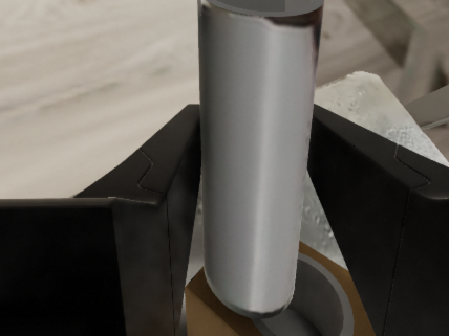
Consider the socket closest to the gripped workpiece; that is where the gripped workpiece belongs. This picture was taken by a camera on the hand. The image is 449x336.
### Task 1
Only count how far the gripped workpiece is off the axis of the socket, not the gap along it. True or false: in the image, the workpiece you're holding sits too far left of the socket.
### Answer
True
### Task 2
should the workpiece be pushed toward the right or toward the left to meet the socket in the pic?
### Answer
toward the right
